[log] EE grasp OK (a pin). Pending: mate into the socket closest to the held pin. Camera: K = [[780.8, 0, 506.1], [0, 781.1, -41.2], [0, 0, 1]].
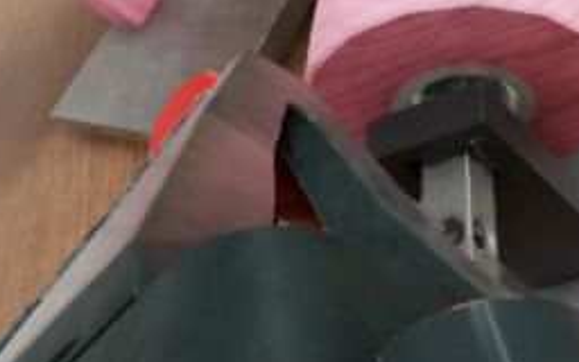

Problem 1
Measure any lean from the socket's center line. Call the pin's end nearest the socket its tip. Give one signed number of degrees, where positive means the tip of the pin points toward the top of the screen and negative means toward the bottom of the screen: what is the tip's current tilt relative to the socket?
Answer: 8
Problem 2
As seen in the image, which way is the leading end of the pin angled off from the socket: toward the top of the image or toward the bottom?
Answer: top
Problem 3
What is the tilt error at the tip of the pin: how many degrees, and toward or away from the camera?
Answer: 5° toward the camera
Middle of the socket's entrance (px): (445, 234)
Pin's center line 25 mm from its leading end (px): (343, 188)
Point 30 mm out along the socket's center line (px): (352, 167)
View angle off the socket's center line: 39°
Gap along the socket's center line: 3 mm
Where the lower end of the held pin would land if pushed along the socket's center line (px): (448, 235)
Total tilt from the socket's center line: 10°
